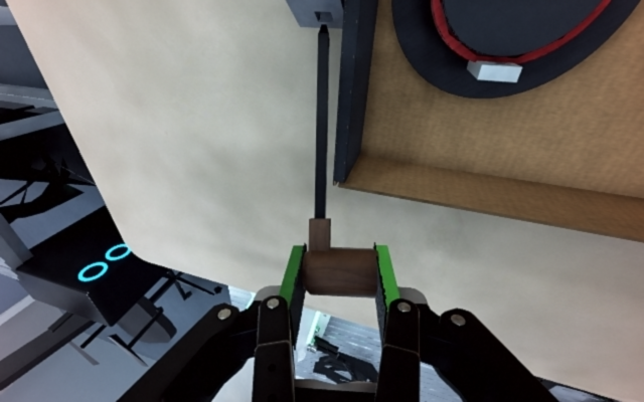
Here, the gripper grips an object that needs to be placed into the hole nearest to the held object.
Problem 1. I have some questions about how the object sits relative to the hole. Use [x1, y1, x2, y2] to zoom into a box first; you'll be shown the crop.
[260, 0, 370, 110]
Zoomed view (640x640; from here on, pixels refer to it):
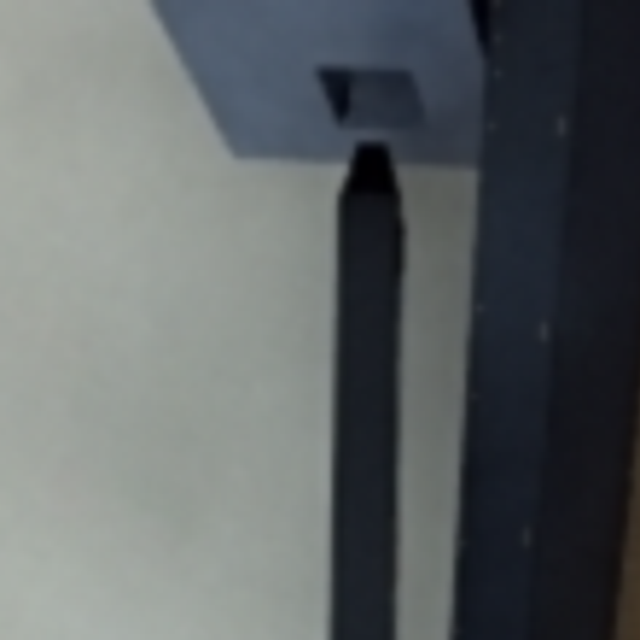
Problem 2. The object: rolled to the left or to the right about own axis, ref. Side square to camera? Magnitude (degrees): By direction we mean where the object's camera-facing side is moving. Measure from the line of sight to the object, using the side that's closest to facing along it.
Can't tell exactly from this view: somewhere between 35° left and 1° right. A closer look or another angle would help.
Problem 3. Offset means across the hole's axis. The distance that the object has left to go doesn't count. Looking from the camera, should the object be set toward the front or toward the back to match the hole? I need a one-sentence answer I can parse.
It should be set toward the front.
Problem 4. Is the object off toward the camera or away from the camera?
away from the camera
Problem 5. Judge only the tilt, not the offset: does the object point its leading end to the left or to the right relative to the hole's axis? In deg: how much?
8° left
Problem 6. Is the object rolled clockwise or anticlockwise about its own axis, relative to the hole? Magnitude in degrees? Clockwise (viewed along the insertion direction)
Hard to tell from this view: somewhere between 17° clockwise and 18° anticlockwise. A closer look or another angle would help.
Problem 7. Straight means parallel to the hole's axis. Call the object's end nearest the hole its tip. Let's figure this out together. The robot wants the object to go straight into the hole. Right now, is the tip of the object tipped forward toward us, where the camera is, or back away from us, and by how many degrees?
Back away from us, 6 degrees.
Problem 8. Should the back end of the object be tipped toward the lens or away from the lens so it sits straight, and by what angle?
Away from the lens, 6°
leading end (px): [372, 150]
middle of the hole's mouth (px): [374, 100]
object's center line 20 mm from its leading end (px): [368, 361]
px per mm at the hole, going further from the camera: 6.4
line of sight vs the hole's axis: 61°
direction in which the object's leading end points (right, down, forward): [0.02, -1.00, 0.01]
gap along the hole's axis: 0.0030 m
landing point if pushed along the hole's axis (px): [378, 117]
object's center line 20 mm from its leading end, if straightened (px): [336, 366]
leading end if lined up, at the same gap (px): [368, 133]
